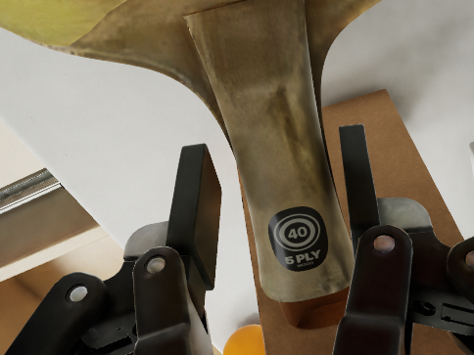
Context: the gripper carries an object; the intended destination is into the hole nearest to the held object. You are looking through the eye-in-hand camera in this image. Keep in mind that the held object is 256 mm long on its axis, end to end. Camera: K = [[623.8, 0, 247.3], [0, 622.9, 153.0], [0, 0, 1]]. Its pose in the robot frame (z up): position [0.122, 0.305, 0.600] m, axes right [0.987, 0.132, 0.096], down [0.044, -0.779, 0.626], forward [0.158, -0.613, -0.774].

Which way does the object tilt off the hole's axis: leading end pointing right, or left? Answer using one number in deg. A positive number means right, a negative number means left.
-5
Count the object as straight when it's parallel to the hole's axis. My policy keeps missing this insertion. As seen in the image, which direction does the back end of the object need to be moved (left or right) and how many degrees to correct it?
Left, 5 degrees
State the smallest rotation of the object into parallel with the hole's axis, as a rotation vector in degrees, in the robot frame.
[2, 1, 5]
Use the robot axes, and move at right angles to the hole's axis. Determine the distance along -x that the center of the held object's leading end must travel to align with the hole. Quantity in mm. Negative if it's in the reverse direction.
-4
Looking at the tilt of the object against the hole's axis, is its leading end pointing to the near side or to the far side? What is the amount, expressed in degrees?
2° to the near side
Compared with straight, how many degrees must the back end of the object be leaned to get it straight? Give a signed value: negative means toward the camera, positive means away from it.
-2°
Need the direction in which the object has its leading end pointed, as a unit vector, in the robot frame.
[0.32, -0.95, 0.04]
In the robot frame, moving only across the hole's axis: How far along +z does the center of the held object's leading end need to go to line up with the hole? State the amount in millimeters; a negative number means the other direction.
0
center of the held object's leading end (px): (309, 271)
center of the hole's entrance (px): (328, 292)
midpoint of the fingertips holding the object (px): (276, 155)
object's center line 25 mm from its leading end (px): (298, 219)
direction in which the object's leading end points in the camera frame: [0.20, 0.77, 0.60]
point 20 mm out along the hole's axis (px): (316, 256)
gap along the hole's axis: 13 mm
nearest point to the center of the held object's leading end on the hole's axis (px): (320, 268)
